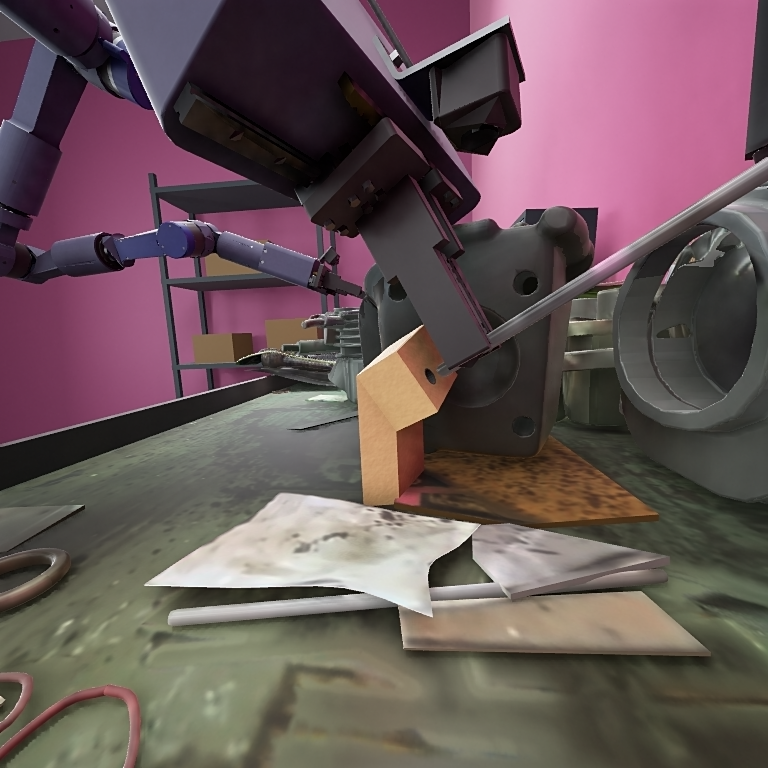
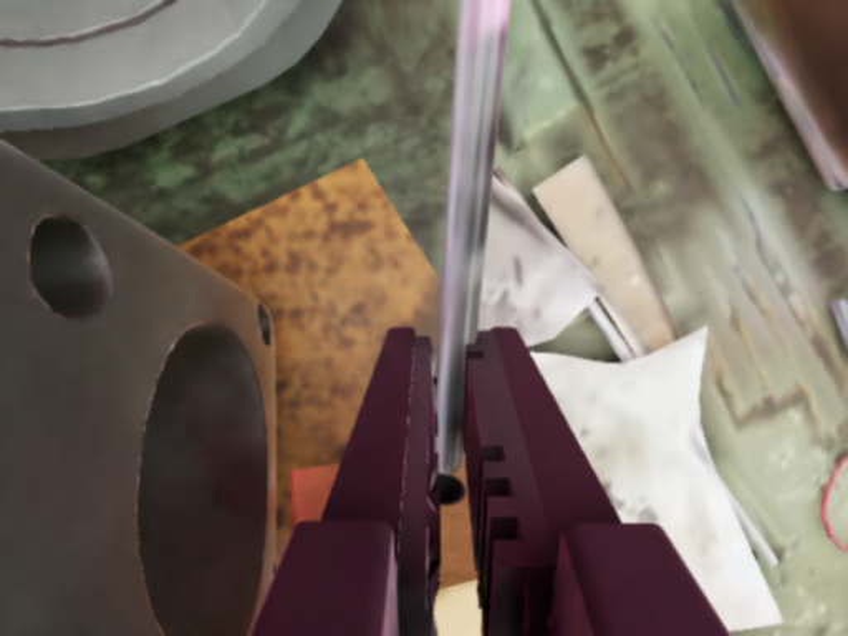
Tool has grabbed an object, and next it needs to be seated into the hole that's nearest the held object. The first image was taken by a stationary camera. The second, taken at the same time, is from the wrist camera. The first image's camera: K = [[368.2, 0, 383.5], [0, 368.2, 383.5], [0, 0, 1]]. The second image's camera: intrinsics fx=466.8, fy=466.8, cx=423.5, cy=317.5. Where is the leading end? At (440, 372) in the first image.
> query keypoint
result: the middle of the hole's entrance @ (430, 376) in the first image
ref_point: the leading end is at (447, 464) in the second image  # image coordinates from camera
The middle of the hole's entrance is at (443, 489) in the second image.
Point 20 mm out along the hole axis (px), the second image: (452, 378)
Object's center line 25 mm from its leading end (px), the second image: (459, 318)
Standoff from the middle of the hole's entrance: 4.5 mm
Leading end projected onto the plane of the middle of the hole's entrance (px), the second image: (445, 487)
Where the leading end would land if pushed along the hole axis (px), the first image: (430, 377)

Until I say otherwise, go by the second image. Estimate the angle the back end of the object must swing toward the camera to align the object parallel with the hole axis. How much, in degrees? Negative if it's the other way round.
-3

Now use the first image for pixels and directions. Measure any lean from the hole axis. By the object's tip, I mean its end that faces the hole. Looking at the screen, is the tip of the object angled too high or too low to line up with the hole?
Too low
